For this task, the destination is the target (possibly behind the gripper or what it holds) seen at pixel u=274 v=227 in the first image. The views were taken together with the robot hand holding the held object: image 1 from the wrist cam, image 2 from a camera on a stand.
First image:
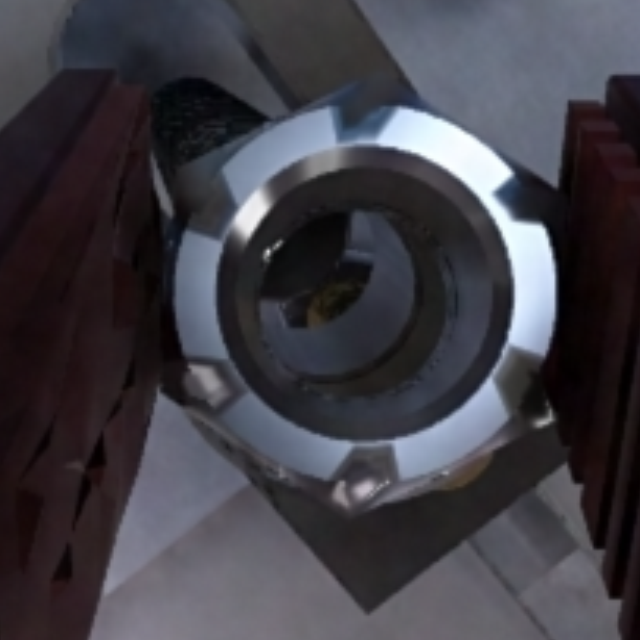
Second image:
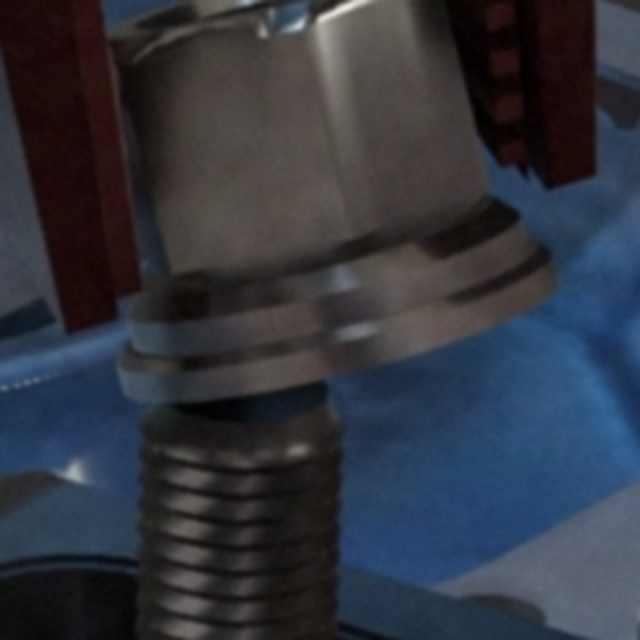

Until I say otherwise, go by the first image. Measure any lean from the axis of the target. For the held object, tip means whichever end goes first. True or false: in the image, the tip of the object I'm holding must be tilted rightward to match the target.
False
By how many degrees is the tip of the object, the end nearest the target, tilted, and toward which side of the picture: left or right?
11° to the right
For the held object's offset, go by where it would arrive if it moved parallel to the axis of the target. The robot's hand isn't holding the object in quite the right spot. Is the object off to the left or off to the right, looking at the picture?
It's off to the right.
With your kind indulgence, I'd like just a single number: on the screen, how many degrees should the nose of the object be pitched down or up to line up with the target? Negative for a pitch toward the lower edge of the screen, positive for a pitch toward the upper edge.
+17°
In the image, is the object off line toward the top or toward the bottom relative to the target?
Toward the bottom
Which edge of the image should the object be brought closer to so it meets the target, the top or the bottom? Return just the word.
top
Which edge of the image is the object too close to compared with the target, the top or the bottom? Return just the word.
bottom
